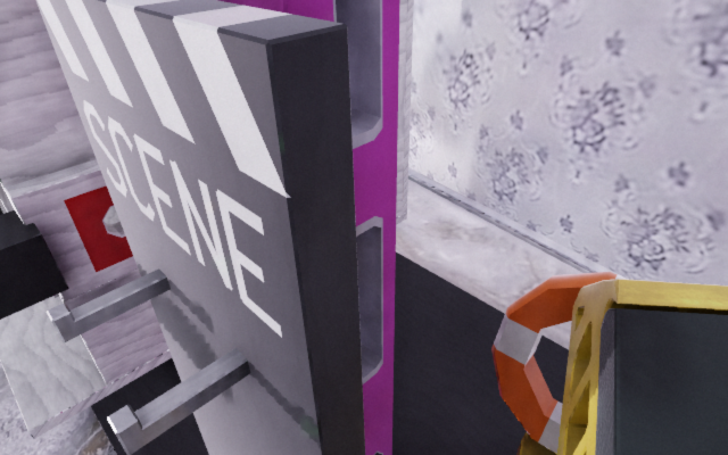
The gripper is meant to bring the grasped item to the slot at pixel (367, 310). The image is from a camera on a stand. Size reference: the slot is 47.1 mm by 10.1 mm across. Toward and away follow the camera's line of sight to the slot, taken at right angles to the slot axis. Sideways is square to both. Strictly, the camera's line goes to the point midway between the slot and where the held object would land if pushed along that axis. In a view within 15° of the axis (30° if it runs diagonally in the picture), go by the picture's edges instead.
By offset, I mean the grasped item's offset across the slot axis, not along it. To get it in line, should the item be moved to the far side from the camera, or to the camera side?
To the camera side, 22 mm.

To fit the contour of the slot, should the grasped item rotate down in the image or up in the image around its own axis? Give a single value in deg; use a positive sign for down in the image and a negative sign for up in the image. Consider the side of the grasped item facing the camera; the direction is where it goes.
+20.3

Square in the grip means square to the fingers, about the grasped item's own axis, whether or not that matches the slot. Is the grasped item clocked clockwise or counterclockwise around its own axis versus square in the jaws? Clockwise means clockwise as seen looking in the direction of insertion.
clockwise

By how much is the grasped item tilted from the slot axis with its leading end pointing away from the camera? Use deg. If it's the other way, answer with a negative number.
-7.4

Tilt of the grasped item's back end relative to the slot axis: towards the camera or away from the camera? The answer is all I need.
away

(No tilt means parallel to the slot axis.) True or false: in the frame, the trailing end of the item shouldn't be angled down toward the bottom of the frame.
False

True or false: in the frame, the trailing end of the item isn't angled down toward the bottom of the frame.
True
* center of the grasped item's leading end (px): (502, 325)
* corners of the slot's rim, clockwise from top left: (348, 241), (381, 221), (381, 362), (355, 384)
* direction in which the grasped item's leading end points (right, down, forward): [-0.79, -0.38, 0.48]
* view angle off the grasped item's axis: 80.9 degrees
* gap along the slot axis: 23 mm
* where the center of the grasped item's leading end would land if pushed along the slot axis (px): (430, 283)
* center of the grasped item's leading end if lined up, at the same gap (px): (444, 363)
